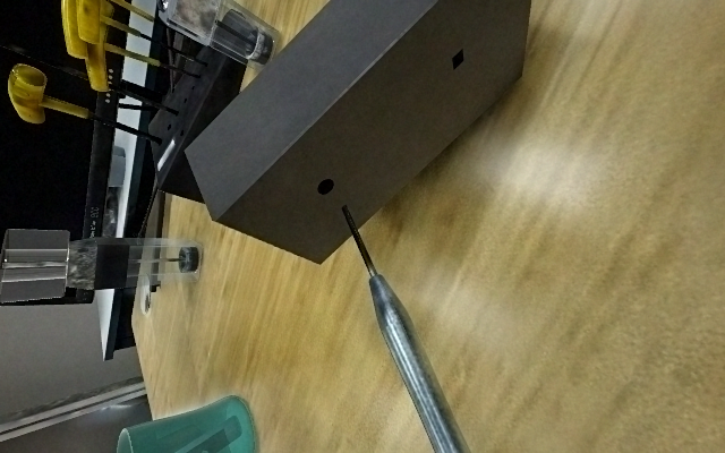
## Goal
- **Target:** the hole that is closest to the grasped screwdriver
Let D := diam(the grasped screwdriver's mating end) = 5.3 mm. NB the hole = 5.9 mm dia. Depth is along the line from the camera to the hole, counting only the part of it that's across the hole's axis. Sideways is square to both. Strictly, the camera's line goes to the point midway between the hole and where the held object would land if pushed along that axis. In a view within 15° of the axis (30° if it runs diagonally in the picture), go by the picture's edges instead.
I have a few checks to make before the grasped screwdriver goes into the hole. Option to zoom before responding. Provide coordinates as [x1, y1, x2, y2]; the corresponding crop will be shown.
[300, 140, 430, 270]
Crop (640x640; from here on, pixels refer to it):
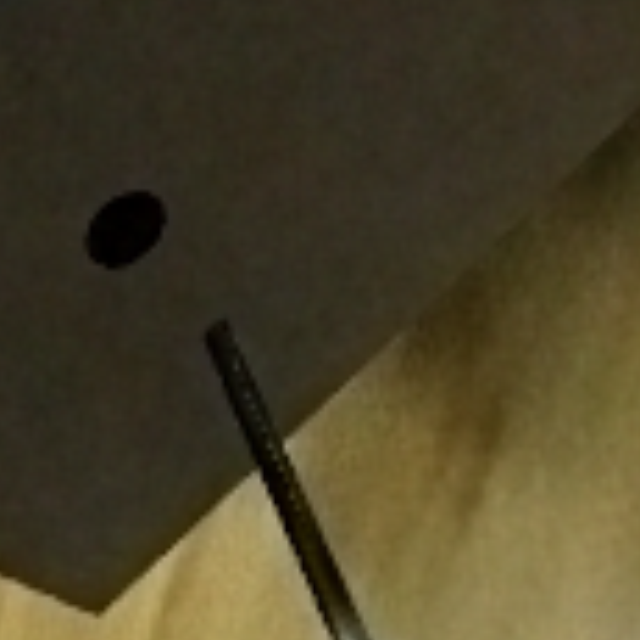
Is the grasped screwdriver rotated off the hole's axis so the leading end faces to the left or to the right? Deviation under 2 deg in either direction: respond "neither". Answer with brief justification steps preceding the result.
Leading end at [213, 328]
10 mm back along its center line: [269, 454]
If it were straight, that would be at [304, 435]
The difference has a component of 38.8 px to the left
At about 17.58 px/mm, that's 38.8 / 17.58 = 2.2 mm
Its back end leans asin(2.2 / 10) = 13° that way, so its leading end points to the right
=> right
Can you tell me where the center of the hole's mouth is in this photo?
[126, 230]
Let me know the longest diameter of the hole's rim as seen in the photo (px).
90 px
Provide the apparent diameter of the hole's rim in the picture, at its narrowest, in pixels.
63 px
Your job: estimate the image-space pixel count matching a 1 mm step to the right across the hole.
15.2
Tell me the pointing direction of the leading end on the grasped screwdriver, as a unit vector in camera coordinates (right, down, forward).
[-0.36, -0.76, 0.55]
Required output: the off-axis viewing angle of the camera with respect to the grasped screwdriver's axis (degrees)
51 deg
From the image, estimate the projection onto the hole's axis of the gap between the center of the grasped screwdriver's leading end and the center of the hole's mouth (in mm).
11.2 mm
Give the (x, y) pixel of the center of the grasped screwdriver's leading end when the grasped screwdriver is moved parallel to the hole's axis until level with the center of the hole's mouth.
[126, 224]
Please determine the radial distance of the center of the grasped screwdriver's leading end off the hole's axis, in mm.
0.5 mm
